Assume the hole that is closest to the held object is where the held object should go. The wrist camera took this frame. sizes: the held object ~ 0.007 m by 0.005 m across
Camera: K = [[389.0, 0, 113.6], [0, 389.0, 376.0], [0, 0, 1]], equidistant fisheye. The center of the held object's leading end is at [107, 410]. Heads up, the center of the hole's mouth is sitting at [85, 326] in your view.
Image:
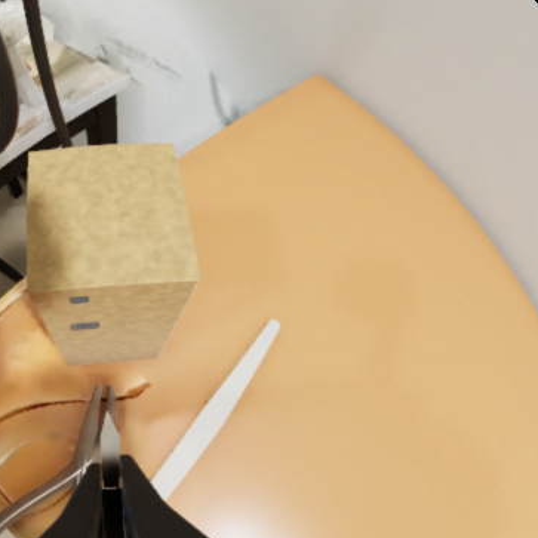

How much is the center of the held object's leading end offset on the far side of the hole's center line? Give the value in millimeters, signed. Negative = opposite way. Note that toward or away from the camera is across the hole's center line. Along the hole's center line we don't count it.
+0.3
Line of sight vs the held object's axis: 87 deg
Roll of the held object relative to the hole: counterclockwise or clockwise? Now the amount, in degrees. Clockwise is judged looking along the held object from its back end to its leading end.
Can't tell exactly from this view: somewhere between 29 deg clockwise and 2 deg counterclockwise. A closer look or another angle would help.
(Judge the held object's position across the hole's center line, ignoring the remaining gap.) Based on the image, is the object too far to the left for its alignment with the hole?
No
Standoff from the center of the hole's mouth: 27.4 mm
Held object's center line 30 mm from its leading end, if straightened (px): [115, 506]
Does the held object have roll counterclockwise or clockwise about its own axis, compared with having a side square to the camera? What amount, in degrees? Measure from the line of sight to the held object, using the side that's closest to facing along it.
Can't tell exactly from this view: probably between 13 deg clockwise and 18 deg counterclockwise. A closer look or another angle would help.
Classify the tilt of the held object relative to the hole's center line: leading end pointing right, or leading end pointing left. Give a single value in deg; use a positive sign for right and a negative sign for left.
+1
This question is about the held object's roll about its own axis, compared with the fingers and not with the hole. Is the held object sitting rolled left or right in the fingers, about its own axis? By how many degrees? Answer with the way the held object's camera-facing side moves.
Hard to tell from this view: probably between 19 deg left and 12 deg right. A closer look or another angle would help.
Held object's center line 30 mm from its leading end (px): [112, 506]
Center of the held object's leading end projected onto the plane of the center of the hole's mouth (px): [100, 325]
